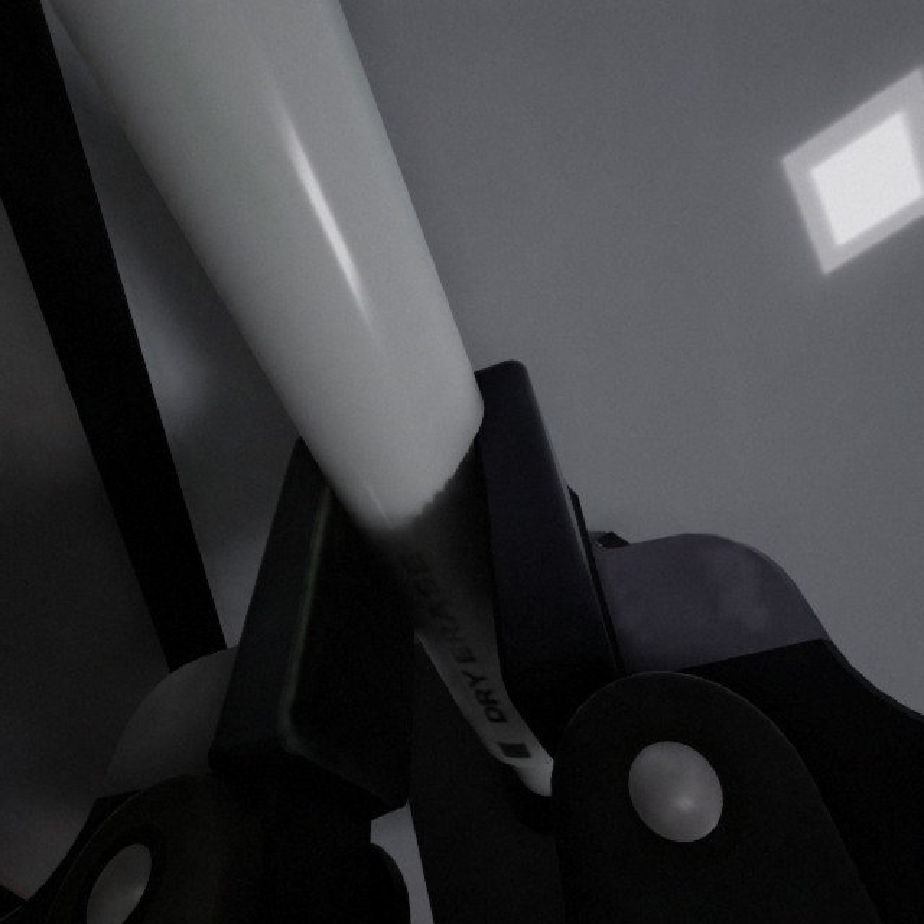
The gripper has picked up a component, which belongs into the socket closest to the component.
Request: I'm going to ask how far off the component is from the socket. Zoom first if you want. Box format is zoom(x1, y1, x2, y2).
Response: zoom(190, 350, 730, 890)
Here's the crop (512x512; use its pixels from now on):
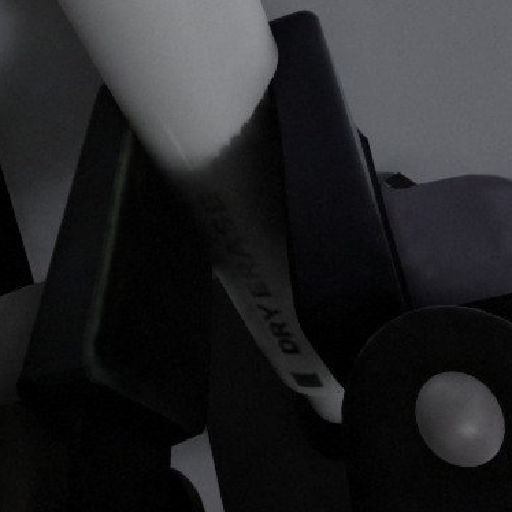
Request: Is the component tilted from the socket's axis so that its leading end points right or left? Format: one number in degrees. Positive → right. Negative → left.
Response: -1
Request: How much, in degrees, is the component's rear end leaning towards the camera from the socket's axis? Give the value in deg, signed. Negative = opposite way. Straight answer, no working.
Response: 8
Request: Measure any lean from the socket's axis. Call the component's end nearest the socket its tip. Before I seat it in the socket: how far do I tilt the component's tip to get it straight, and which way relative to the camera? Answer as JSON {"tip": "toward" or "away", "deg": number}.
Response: {"tip": "toward", "deg": 8}
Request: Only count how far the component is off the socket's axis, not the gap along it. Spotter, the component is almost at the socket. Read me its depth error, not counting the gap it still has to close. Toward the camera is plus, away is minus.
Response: -1.5 mm
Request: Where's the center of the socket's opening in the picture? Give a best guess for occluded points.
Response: [350, 397]
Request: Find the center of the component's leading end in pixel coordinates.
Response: [343, 385]
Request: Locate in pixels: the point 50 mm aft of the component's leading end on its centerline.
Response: [245, 174]
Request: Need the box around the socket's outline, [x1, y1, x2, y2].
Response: [295, 344, 409, 461]
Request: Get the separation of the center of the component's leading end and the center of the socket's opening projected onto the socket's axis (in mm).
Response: 1.3 mm
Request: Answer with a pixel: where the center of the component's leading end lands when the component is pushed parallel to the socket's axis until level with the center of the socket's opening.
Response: [346, 390]
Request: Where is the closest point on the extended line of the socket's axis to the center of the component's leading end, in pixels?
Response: [347, 392]
